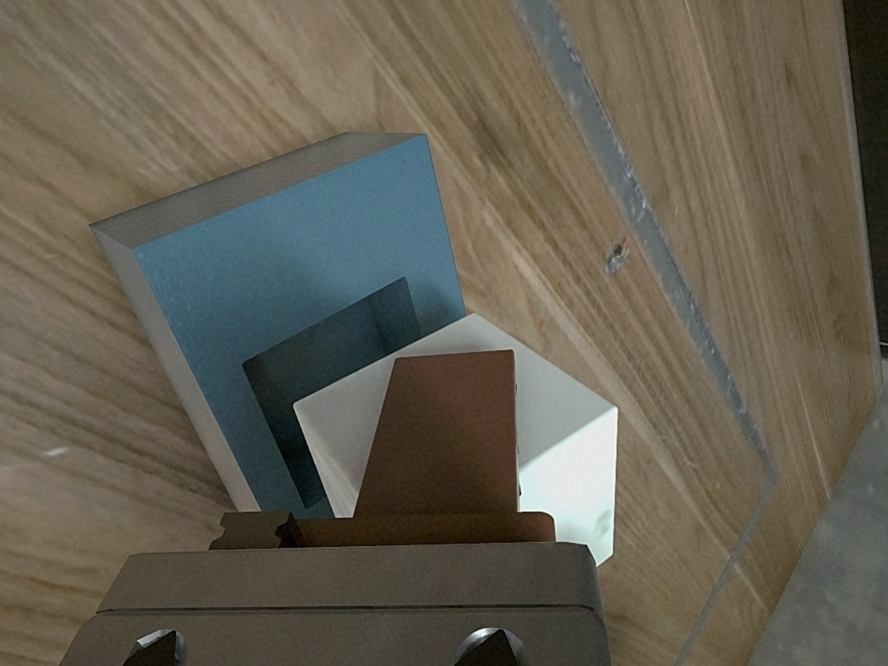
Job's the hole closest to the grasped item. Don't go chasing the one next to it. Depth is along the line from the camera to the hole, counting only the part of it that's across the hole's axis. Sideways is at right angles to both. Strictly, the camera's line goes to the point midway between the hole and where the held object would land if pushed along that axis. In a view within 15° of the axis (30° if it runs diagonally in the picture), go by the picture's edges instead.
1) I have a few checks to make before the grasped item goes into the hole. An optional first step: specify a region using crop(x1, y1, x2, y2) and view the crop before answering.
crop(140, 130, 560, 550)
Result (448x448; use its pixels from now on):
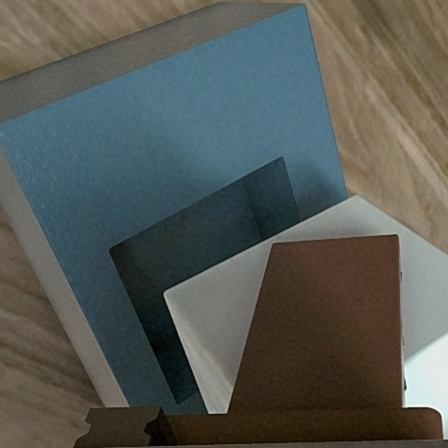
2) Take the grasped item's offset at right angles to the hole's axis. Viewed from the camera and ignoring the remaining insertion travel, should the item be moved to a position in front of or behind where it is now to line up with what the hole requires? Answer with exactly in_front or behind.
behind
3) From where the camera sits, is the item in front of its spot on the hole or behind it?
in front
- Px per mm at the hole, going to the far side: 2.7
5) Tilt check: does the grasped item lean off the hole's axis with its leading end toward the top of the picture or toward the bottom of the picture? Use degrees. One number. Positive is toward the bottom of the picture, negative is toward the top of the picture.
-11
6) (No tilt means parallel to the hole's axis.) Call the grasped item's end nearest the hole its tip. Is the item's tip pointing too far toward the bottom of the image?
No
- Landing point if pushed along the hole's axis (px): (224, 279)
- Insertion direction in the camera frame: [-0.64, -0.25, 0.73]
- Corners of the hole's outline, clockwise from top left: (107, 249), (283, 155), (322, 303), (177, 405)
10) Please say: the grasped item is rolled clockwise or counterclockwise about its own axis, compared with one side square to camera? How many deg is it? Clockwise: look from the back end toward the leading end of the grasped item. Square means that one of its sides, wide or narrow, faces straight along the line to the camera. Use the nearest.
22° clockwise
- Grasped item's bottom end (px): (284, 317)
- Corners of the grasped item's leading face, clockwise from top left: (161, 291), (357, 192), (376, 336), (216, 435)
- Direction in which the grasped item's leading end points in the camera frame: [-0.55, -0.42, 0.72]
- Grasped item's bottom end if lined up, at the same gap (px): (291, 317)
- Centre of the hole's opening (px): (230, 280)
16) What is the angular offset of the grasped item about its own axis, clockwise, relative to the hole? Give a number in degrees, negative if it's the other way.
0
